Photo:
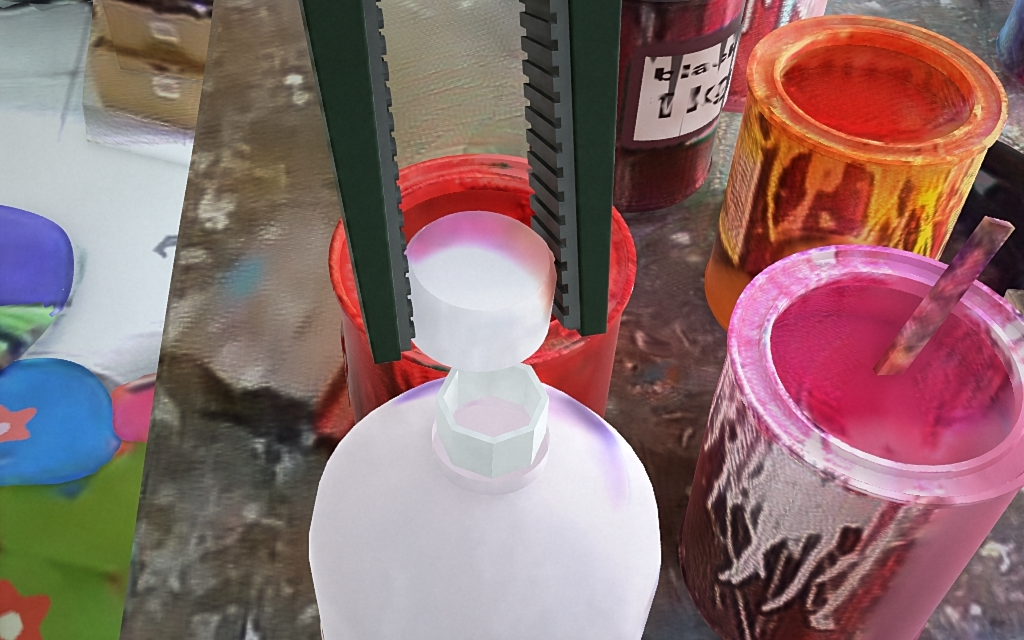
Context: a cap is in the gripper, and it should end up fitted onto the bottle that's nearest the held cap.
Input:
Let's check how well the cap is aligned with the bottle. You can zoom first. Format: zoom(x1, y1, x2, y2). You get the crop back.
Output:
zoom(330, 170, 610, 450)
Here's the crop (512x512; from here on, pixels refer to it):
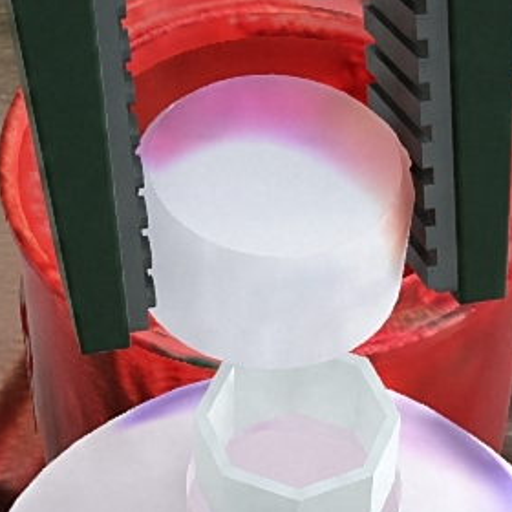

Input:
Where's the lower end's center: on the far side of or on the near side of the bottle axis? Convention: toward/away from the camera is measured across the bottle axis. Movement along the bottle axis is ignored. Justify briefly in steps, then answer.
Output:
Lower end at (267, 264), bottle at (296, 415)
Gap along the axis ≈ 19.3 mm
Pushed straight on, it lands at (266, 380)
Its miss has a component of 33.7 px to the far side
Scale that way ≈ 7.17 px/mm
Offset = 33.7 / 7.17 = 4.7 mm
=> far side

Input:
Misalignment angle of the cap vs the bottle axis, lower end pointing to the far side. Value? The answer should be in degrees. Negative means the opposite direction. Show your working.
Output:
If it were straight, the cap would be seen about 42° from end-on
It's seen about 38° from end-on
Its rear end leans 42 - 38 = 4° to the near side, so its lower end points to the far side
=> 4
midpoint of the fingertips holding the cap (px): (272, 253)
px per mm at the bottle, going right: 9.2
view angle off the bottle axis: 38°
